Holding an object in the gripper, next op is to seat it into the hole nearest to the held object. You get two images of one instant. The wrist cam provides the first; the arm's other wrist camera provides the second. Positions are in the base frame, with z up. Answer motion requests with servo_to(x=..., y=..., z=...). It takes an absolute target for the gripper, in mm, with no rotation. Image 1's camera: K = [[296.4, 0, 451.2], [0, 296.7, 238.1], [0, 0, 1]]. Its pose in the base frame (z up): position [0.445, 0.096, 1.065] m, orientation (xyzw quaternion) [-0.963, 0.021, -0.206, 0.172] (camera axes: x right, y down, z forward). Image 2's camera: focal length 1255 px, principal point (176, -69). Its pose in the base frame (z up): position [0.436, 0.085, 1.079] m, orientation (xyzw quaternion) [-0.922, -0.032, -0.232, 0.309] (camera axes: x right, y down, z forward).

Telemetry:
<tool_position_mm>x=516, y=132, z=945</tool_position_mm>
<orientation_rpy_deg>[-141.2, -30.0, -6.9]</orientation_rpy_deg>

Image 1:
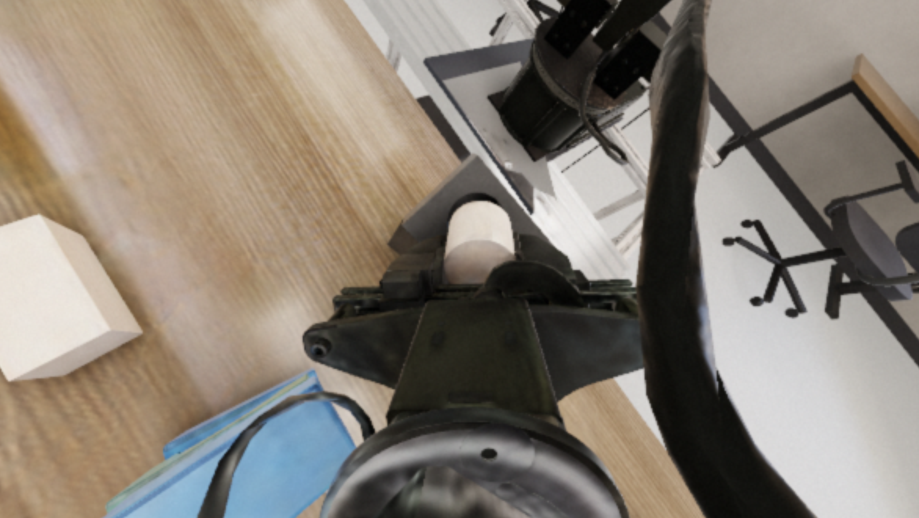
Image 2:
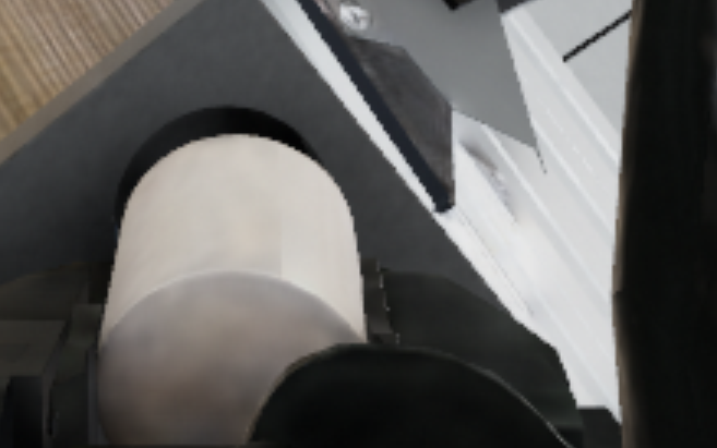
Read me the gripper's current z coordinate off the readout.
945 mm
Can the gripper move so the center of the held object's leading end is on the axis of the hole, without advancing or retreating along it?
servo_to(x=516, y=132, z=945)
